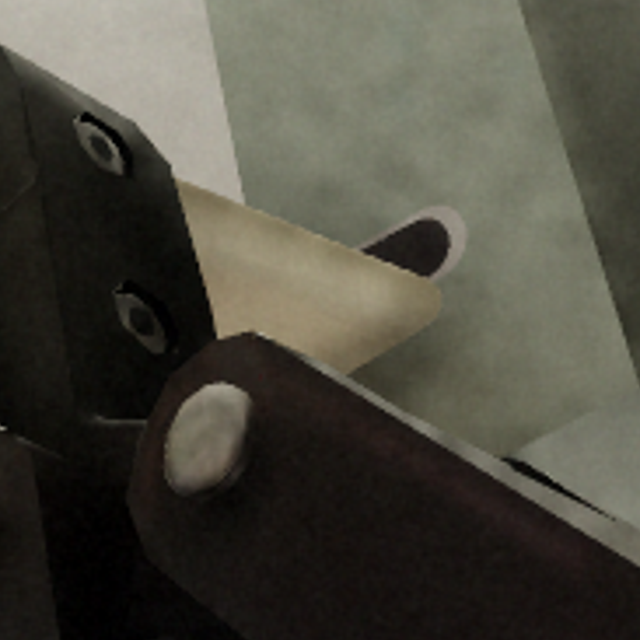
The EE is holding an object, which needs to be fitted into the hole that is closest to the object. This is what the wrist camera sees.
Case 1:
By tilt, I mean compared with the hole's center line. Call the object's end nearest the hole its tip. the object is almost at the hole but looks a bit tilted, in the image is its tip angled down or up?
its tip is angled up.
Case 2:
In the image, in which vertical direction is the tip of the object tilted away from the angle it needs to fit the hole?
Up
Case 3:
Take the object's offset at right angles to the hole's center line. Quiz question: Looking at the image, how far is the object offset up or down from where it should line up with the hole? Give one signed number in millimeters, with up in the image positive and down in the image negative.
-4.1 mm
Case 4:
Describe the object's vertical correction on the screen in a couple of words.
Move it up
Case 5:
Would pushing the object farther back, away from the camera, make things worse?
No
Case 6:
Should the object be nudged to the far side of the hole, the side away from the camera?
Yes
